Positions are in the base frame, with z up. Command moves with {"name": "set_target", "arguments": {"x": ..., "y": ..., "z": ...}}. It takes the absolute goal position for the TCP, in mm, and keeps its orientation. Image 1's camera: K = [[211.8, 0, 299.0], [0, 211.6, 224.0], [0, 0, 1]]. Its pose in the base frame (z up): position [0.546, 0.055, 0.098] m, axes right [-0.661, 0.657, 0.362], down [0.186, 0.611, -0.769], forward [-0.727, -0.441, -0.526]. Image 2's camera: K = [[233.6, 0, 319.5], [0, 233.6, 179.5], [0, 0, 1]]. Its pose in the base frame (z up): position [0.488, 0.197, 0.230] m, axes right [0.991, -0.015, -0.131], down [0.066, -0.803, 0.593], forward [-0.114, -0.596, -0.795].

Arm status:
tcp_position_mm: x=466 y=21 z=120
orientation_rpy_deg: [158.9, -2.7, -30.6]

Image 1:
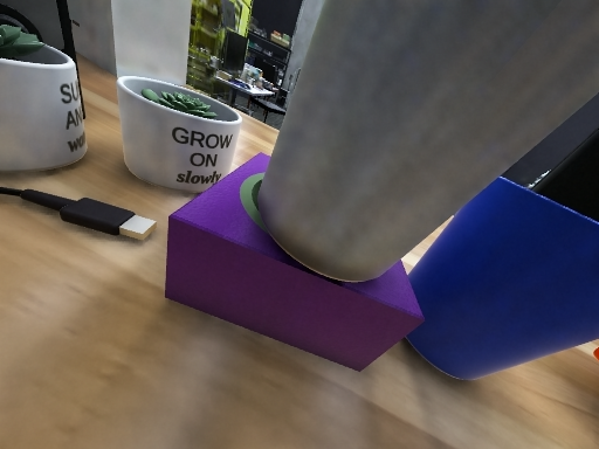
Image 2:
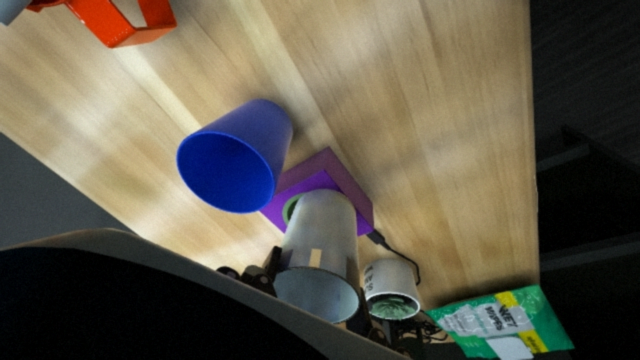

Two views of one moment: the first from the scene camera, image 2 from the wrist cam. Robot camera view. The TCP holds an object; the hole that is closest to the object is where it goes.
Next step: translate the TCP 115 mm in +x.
{"name": "set_target", "arguments": {"x": 581, "y": 21, "z": 120}}
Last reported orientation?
[158.9, -2.7, -30.6]
